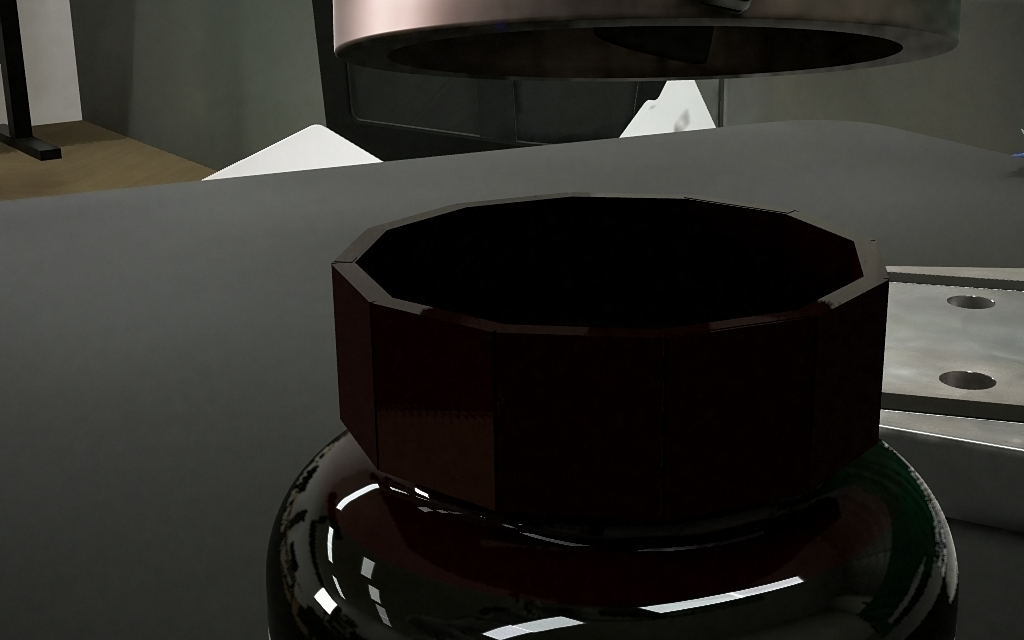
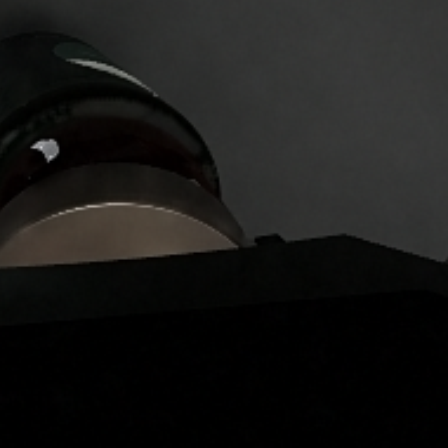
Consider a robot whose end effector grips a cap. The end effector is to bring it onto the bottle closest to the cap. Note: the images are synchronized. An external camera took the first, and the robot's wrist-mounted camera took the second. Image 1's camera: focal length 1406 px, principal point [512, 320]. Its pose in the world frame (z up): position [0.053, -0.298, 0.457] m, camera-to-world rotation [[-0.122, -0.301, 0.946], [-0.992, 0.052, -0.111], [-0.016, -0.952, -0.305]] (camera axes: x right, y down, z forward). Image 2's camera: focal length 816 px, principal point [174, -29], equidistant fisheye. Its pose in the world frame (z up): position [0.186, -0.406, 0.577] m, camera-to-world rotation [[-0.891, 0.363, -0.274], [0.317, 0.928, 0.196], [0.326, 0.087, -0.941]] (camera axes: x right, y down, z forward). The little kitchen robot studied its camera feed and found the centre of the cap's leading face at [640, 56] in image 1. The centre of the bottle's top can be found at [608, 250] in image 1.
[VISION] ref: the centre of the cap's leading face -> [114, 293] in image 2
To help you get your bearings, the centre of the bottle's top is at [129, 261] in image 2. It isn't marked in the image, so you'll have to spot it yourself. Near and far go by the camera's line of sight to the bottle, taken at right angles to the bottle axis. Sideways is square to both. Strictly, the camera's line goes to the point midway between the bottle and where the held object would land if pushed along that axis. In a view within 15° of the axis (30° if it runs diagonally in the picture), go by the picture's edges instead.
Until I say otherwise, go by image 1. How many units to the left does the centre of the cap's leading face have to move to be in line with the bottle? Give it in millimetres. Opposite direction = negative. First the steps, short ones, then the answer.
Leading end at [640, 56], bottle at [608, 250]
Gap along the axis ≈ 16.0 mm
Pushed straight on, it lands at [638, 230]
Its miss has a component of 29.8 px to the right
Scale that way ≈ 11.08 px/mm
Offset = 29.8 / 11.08 = 2.7 mm
Answer: 2.7

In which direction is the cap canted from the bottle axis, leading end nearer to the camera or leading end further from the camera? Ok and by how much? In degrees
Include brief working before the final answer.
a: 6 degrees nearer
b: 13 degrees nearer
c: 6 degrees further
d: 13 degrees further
If it were straight, the cap would be seen about 83° from end-on
It's seen about 96° from end-on
Its back end leans 96 - 83 = 13° further from the camera, so its leading end points nearer to the camera
Answer: b

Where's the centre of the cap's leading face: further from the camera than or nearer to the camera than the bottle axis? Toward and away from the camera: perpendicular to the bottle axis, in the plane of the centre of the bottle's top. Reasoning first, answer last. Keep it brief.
Image 1: leading end at [640, 56], bottle at [608, 250]
Image 2: leading end at [114, 293], bottle at [129, 261]
Let g be the gap along the axis, d the offset away from image 1's camera, and s the offset to the right in image 1
s ≈ 2.7 mm
In image 1 it looks 17.3 mm out along the axis: 0.97 g + 0.26 d = 17.3
In image 2 it looks -5.8 mm across the axis (right is positive): -0.93 d + 0.36 s = -5.8
Solving: g = 15.9 mm, d = 7.3 mm
Answer: further

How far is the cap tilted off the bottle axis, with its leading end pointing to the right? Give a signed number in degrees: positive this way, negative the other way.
1
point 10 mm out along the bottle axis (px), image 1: [609, 137]
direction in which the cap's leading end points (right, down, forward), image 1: [0.01, 1.00, 0.09]
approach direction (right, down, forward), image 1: [0.02, 0.95, 0.31]
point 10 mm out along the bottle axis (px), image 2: [143, 281]
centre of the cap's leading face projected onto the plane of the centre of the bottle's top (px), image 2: [94, 259]

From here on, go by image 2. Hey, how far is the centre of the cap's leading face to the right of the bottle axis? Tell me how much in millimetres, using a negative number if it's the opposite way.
-6.0

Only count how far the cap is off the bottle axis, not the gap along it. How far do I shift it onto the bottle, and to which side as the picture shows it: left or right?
6.0 mm to the right
